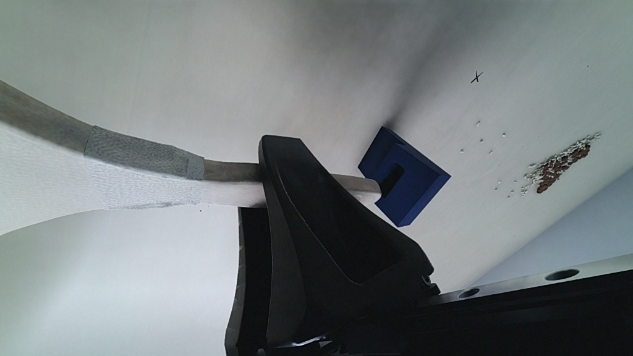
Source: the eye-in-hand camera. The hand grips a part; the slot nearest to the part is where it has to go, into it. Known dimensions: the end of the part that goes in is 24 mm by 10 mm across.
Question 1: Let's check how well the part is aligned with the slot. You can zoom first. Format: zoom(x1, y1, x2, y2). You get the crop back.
zoom(330, 110, 460, 240)
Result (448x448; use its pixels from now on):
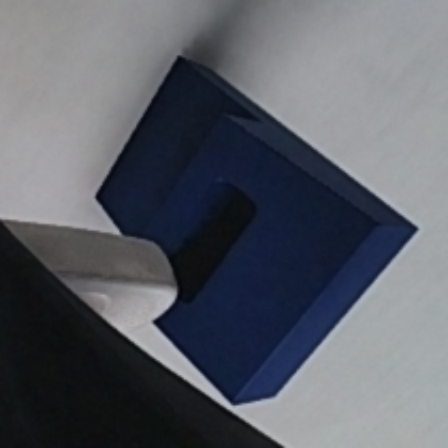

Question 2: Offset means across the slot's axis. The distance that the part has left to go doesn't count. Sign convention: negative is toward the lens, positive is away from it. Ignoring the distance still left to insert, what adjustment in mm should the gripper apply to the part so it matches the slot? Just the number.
-4

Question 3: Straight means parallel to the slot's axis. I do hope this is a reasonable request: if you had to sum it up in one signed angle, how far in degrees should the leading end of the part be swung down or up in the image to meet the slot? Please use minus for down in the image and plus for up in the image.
+5°

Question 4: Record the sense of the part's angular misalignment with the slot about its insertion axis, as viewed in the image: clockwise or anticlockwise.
clockwise
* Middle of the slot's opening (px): x=202, y=242
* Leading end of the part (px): x=148, y=297
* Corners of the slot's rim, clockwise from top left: x=218, y=173, x=261, y=206, x=187, y=308, x=150, y=273
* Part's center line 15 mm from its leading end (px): x=92, y=292
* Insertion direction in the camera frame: [0.78, 0.03, 0.63]
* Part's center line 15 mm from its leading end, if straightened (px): x=96, y=299
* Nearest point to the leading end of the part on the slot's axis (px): x=164, y=240
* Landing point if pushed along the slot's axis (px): x=186, y=296
